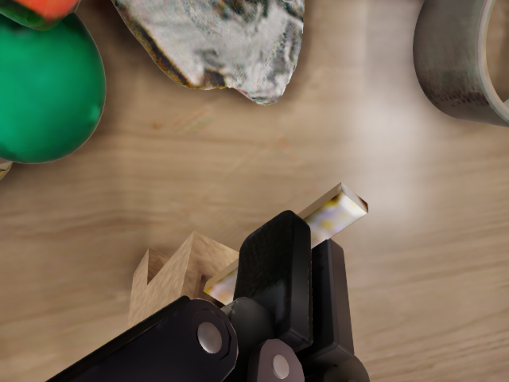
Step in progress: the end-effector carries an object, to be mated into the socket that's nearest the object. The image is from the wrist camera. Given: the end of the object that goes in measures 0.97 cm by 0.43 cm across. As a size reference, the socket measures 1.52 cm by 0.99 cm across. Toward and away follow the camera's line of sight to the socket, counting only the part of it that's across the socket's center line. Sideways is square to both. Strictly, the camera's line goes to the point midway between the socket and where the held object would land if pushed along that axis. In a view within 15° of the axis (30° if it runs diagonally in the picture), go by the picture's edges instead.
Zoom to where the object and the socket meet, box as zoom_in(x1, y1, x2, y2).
zoom_in(150, 240, 280, 370)
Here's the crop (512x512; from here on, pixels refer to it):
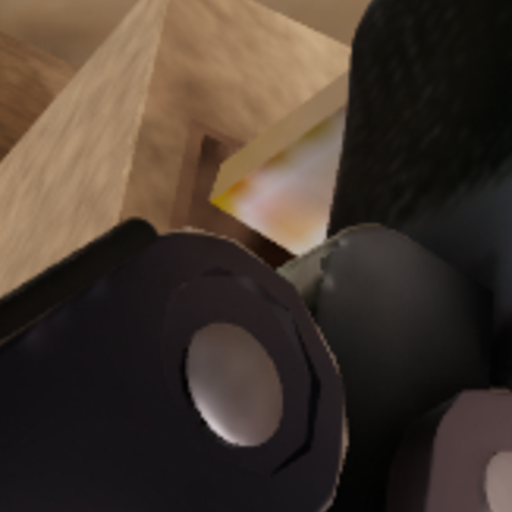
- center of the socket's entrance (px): (273, 215)
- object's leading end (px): (258, 214)
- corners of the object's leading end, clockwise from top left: (221, 163), (307, 226), (296, 266), (207, 202)
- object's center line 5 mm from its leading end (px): (297, 187)
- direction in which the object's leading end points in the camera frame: [-0.65, 0.56, 0.51]
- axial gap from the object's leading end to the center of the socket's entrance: 3.7 mm
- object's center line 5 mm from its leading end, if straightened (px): (290, 184)
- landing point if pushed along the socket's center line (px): (236, 236)
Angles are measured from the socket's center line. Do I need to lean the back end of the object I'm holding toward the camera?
Yes.
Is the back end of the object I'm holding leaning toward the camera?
No.
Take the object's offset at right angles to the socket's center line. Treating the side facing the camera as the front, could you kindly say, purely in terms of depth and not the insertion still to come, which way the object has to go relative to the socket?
Toward the back
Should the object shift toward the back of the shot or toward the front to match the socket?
Toward the back
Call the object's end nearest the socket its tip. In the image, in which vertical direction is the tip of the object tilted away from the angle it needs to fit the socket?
Up
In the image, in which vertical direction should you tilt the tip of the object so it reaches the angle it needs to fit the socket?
Down
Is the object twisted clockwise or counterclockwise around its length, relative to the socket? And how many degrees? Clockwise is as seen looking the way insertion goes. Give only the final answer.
9 degrees clockwise
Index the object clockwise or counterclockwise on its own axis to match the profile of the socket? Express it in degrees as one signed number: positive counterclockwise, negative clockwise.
9
